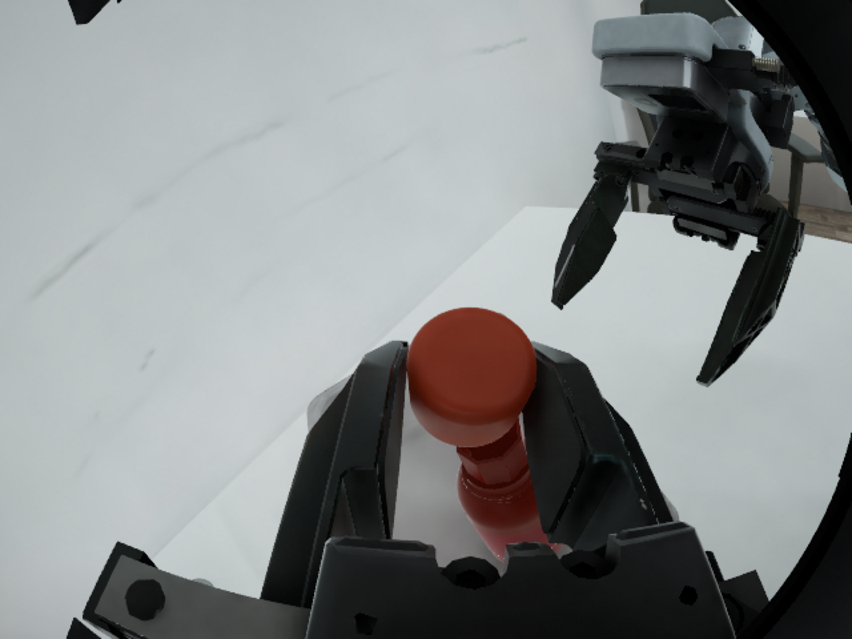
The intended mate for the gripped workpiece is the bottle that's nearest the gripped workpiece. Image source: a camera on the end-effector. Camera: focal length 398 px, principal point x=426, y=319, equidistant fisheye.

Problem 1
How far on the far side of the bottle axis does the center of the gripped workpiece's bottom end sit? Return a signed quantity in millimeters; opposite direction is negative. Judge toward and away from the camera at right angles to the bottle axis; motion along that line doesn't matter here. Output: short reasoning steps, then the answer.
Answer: Lower end at x=466, y=393, bottle at x=488, y=434
Gap along the axis ≈ 35.9 mm
Pushed straight on, it lands at x=495, y=462
Its miss has a component of 28.4 px toward the camera
Scale that way ≈ 2.32 px/mm
Offset = 28.4 / 2.32 = 12.2 mm
Answer: -12.2

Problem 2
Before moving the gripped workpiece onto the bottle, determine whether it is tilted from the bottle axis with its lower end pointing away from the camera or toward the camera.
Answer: away

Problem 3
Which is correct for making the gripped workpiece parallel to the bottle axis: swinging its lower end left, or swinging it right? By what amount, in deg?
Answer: right, 14°
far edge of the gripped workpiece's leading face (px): x=452, y=345
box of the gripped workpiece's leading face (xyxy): [409, 344, 521, 447]
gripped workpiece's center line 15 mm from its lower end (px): x=472, y=367
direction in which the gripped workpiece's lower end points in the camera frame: [0.00, 0.57, 0.82]
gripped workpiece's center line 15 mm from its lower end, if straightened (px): x=449, y=353
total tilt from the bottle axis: 27°
